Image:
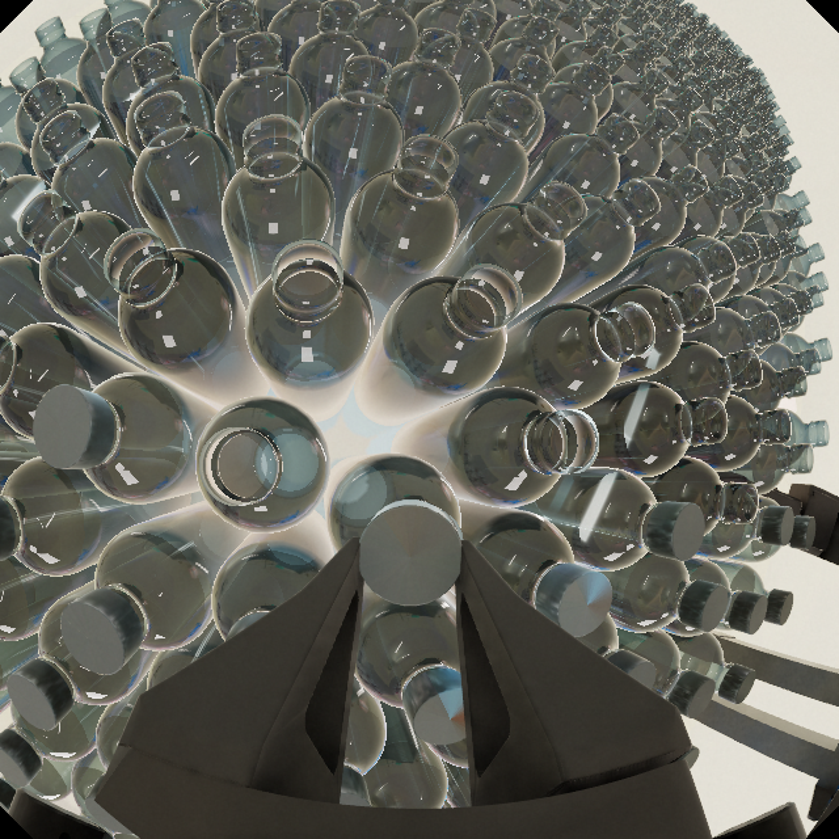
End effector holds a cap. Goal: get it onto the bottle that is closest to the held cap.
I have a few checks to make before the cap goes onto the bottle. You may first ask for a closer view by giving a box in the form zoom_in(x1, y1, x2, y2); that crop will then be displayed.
zoom_in(330, 440, 520, 630)
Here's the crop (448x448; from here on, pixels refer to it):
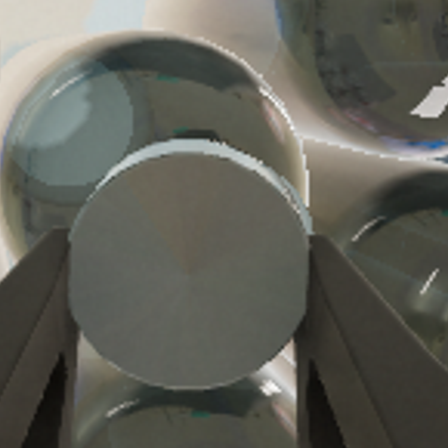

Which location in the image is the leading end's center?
x=188, y=245

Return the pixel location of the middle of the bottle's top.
x=230, y=247

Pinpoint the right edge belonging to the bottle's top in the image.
x=314, y=241

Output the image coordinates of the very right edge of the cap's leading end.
x=297, y=244

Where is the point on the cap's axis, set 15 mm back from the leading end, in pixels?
x=188, y=272

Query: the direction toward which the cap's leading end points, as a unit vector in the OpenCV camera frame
[-0.02, 0.12, 0.99]

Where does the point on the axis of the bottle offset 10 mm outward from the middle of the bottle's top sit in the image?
x=252, y=263

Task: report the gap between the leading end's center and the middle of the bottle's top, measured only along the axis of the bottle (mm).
6.3 mm

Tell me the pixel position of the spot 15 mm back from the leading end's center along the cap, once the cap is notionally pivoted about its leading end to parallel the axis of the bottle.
x=219, y=272

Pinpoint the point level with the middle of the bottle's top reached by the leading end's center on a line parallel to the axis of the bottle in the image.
x=178, y=236

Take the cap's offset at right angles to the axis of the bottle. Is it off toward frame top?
Yes

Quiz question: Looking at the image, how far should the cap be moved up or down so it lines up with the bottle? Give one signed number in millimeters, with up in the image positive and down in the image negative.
-2.0 mm

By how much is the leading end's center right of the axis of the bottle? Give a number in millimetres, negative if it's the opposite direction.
-7.3

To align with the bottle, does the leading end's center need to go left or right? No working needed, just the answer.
Right

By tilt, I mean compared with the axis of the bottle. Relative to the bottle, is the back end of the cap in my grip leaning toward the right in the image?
No
